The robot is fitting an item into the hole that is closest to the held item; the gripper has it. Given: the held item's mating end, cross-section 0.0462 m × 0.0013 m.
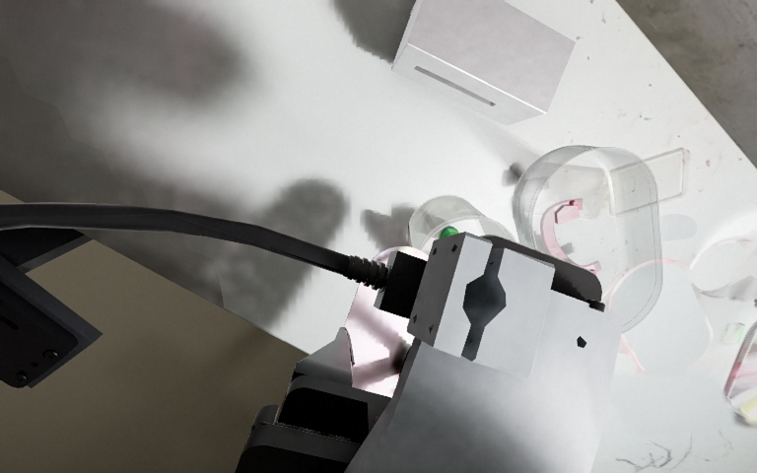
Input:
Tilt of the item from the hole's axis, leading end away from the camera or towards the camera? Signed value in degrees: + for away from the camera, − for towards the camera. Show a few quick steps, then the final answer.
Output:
Leading end at (415, 248)
50 mm back along its center line: (386, 327)
If it were straight, that would be at (385, 326)
The difference has a component of 0.3 px towards the camera
At about 0.55 px/mm, that's 0.3 / 0.55 = 0.5 mm
Its back end leans asin(0.5 / 50) = 1° that way, so its leading end points away from the camera
Answer: +1
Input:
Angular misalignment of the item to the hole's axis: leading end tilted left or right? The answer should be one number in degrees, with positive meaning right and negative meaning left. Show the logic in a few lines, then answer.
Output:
Leading end at (415, 248)
50 mm back along its center line: (386, 327)
If it were straight, that would be at (385, 326)
The difference has a component of 1.3 px right
At about 1.69 px/mm, that's 1.3 / 1.69 = 0.8 mm
Its back end leans asin(0.8 / 50) = 1° that way, so its leading end points left
Answer: -1
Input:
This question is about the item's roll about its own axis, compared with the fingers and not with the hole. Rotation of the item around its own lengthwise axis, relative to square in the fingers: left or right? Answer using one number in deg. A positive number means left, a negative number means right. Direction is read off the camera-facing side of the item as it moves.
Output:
-2
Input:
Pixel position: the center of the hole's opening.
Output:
(456, 86)
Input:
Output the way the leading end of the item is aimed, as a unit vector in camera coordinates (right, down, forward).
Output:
[0.34, -0.94, -0.07]
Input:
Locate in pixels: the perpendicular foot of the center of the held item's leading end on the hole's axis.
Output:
(397, 241)
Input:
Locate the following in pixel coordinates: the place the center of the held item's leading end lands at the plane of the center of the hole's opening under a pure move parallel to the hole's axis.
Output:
(475, 93)
